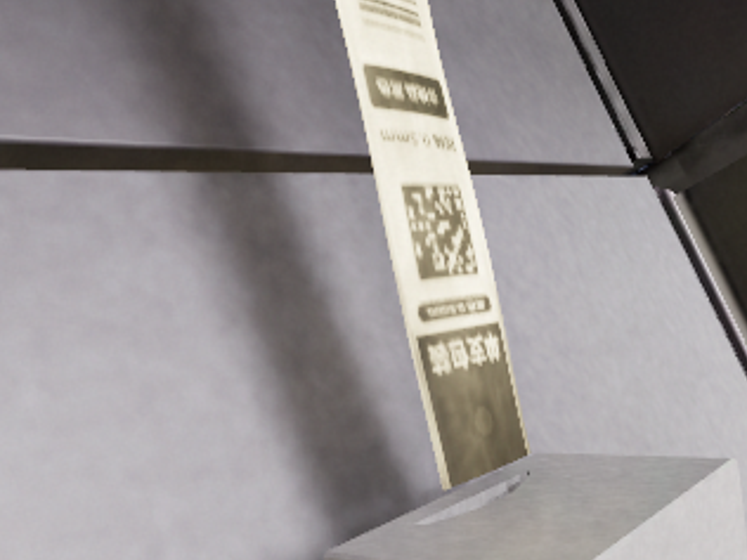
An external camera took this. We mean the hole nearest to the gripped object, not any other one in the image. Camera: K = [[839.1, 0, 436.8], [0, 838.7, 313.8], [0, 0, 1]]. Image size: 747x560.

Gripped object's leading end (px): (492, 470)
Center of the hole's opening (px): (488, 496)
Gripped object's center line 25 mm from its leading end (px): (462, 327)
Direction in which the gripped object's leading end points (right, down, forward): [0.20, 0.98, -0.04]
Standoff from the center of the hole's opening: 0.33 cm
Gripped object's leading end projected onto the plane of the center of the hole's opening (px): (495, 489)
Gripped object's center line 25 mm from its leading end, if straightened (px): (473, 325)
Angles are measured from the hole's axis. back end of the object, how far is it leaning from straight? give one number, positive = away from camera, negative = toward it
+5°
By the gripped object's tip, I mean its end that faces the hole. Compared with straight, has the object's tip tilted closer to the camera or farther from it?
Closer to the camera.
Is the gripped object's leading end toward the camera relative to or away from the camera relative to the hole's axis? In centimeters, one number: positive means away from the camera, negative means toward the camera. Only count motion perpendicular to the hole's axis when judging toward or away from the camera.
0.40
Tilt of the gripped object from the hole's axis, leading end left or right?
Right
